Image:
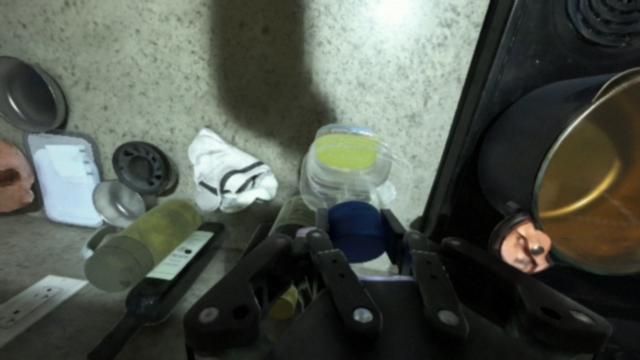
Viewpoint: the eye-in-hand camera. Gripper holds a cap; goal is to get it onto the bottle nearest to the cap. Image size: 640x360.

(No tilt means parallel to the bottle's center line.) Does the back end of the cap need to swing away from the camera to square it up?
No
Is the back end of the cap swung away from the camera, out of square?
Yes
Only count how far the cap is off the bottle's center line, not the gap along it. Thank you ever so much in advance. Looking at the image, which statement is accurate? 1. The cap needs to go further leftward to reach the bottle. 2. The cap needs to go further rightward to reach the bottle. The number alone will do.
2
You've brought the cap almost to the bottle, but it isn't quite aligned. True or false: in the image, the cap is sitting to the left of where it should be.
True
